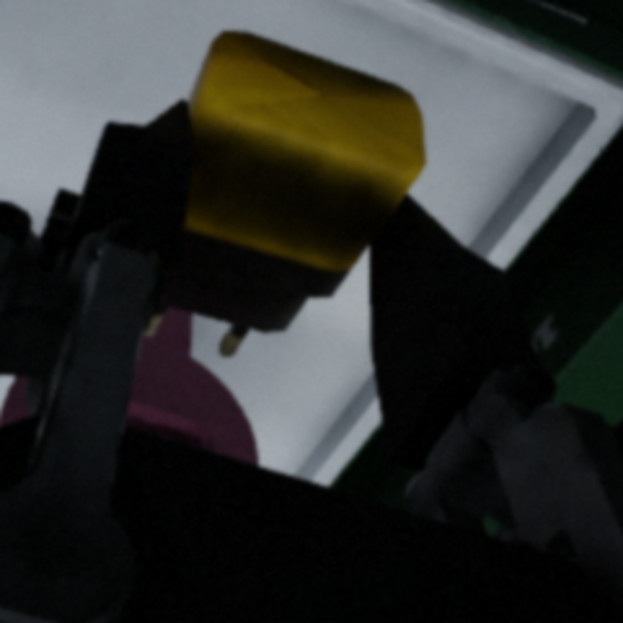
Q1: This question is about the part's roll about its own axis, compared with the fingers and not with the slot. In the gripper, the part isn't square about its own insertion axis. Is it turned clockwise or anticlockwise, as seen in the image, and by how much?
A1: anticlockwise, 3.1°

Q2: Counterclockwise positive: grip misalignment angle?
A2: +3.1°

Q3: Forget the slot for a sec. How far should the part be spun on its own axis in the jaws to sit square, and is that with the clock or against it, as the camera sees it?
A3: 3.1 degrees with the clock

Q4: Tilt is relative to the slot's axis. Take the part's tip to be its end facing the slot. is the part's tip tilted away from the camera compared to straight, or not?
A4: yes

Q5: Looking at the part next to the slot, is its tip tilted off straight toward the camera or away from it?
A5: Its tip is tilted off away from the camera.

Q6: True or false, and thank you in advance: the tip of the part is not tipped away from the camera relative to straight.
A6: False

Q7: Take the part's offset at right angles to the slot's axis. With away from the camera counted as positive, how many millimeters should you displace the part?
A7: -3 mm

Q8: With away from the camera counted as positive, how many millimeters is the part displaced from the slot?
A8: 3 mm

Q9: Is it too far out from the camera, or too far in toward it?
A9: Too far out from the camera, 3 mm.
